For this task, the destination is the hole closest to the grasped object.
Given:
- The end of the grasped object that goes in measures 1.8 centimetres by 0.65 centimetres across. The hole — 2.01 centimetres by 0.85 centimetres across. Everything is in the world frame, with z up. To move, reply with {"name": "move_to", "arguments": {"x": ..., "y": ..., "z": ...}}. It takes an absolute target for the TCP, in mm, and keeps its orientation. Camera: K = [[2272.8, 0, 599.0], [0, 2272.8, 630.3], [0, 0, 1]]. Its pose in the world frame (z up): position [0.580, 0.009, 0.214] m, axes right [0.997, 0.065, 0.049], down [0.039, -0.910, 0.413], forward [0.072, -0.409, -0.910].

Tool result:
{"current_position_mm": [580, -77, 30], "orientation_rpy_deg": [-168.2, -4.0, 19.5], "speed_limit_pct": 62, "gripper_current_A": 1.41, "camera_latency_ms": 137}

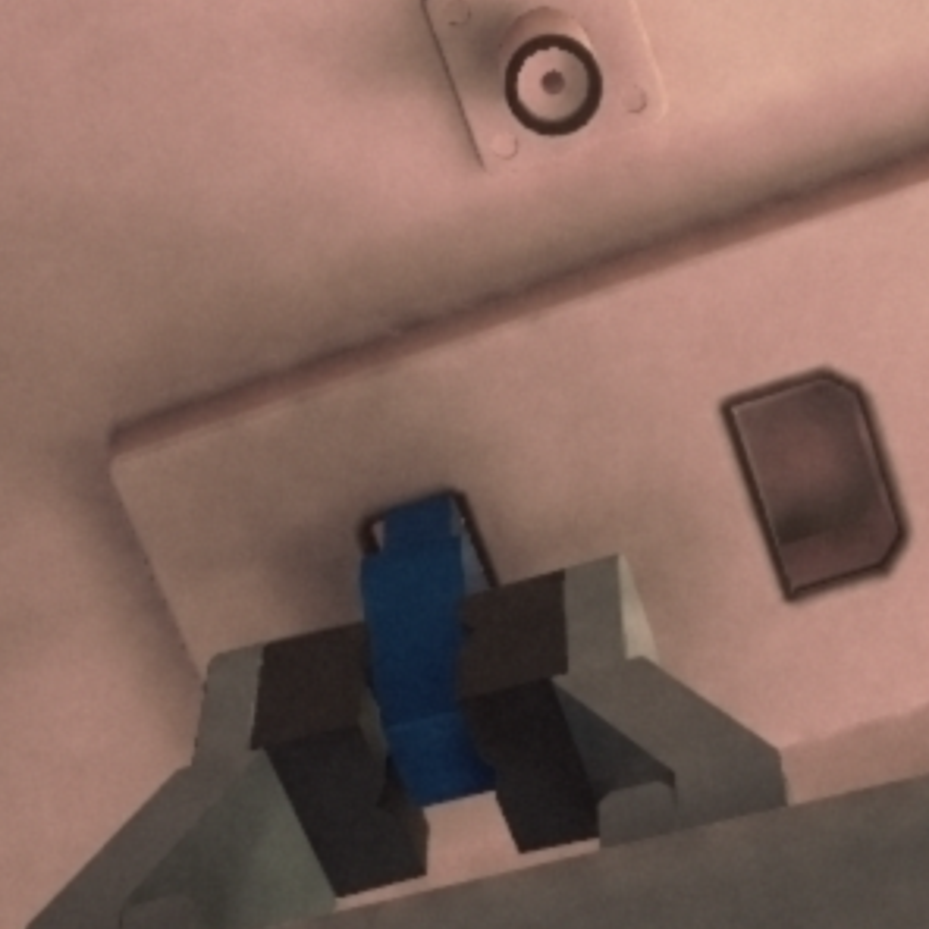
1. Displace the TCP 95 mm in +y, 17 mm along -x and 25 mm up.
{"name": "move_to", "arguments": {"x": 563, "y": 18, "z": 55}}

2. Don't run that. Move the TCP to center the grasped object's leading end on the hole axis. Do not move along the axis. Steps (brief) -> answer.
Now at [580, -77, 30]
Move by [0, -4, 0]
x: 580 + 0 = 580
y: -77 - 4 = -81
z: 30 + 0 = 30
So: {"name": "move_to", "arguments": {"x": 580, "y": -81, "z": 30}}
